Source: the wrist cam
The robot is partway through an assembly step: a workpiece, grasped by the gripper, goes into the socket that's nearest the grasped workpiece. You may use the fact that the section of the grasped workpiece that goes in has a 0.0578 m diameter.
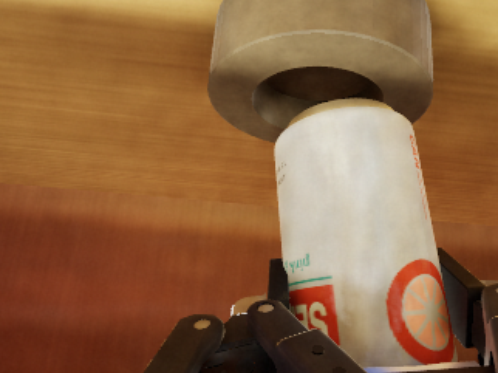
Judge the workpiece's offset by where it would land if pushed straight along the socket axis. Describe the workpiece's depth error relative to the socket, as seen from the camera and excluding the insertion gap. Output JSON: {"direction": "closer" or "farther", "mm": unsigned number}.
{"direction": "closer", "mm": 9.6}
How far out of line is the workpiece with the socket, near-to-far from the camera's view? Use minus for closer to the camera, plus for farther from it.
-9.6 mm
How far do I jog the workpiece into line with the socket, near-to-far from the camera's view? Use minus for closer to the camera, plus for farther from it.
+9.6 mm
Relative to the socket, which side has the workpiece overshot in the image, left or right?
Right
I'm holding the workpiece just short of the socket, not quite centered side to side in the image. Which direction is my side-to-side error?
Rightward.
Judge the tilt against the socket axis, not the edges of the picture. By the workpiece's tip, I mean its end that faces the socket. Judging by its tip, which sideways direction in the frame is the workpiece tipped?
Left
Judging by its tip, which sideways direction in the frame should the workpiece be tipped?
Right
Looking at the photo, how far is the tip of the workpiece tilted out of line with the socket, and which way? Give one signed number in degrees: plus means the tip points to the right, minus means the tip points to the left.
-7.9°
